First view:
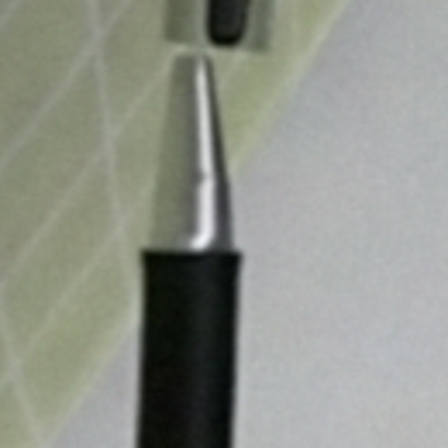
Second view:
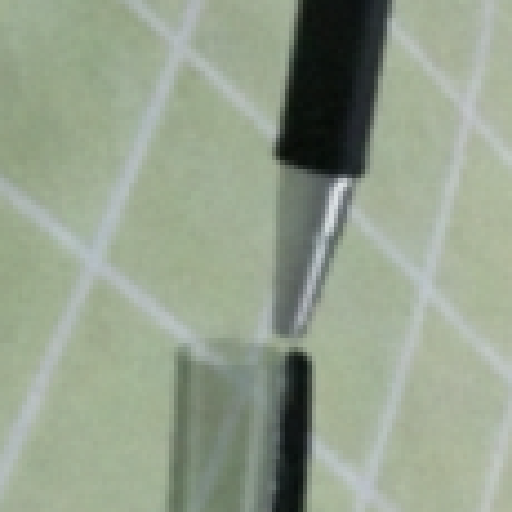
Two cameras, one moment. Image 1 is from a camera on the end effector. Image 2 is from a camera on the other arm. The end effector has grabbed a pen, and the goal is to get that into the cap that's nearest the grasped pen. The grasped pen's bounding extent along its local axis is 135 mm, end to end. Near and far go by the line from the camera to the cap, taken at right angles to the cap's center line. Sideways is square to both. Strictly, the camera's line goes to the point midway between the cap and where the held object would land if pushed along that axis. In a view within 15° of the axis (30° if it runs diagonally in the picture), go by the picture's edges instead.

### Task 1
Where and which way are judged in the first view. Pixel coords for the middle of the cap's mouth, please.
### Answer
x=216, y=47

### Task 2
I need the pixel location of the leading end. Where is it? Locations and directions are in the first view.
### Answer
x=192, y=55

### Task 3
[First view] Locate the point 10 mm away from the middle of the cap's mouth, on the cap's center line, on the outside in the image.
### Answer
x=203, y=165

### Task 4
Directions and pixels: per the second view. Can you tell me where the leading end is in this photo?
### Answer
x=286, y=334

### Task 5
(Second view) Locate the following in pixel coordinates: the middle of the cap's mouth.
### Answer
x=230, y=352

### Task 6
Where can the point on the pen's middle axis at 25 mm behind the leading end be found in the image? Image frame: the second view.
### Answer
x=336, y=57

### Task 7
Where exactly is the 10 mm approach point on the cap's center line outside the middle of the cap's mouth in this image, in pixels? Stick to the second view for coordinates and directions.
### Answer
x=235, y=238

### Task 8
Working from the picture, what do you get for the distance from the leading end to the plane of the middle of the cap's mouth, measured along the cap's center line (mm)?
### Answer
1 mm

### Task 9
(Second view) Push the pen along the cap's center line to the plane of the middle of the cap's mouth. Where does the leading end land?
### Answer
x=286, y=342

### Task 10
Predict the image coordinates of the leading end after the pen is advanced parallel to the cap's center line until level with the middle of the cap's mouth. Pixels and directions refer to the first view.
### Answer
x=192, y=45

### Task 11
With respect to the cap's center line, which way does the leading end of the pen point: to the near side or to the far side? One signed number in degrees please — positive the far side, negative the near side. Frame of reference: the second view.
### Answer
2

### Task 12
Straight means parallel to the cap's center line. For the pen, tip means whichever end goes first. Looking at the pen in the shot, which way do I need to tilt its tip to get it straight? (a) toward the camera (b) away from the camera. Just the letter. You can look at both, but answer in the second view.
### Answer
a

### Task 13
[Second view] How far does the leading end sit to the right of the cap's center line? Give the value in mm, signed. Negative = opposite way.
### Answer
5

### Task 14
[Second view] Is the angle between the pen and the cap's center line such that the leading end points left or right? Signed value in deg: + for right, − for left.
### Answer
-8

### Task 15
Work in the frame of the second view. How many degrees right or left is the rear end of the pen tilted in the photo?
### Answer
8° right.

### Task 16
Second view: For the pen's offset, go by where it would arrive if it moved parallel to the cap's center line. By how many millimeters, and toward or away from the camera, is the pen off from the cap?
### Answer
5 mm away from the camera.

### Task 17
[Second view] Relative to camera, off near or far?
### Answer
Far
